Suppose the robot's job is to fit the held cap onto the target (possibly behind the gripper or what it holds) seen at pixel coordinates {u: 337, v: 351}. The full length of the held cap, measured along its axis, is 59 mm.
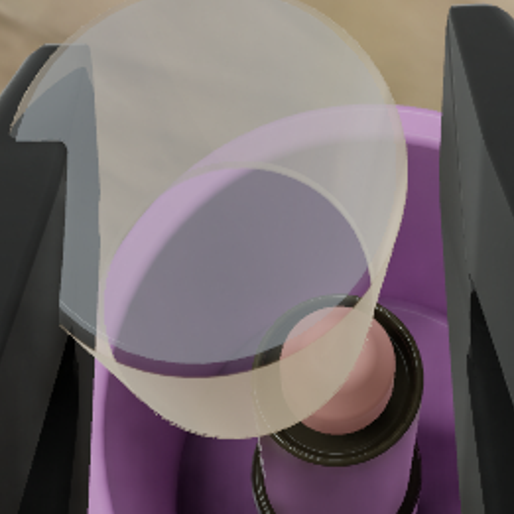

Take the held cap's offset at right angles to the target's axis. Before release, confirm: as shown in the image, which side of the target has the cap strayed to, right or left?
Left
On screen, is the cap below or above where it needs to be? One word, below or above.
below
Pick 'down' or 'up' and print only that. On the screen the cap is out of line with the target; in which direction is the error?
down
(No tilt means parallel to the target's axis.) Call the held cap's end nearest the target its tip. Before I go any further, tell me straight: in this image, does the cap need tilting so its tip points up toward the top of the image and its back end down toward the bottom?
No
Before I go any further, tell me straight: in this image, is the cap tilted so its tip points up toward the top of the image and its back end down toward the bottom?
Yes
